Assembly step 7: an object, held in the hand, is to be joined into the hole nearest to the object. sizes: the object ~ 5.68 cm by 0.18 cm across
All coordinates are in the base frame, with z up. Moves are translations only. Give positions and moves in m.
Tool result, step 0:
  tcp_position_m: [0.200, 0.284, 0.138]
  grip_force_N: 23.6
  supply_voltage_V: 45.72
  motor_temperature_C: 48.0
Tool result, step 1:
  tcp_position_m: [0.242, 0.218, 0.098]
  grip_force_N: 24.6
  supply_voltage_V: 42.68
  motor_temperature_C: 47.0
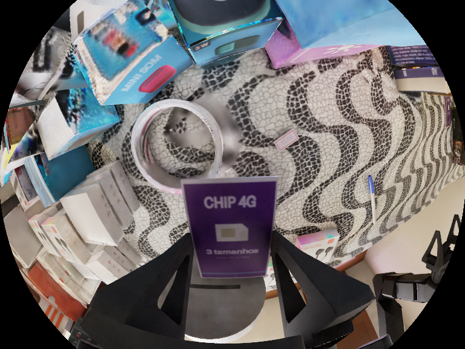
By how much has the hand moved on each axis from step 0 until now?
[0.042, -0.066, -0.040]
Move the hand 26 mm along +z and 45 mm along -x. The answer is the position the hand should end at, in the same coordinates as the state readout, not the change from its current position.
[0.197, 0.218, 0.124]
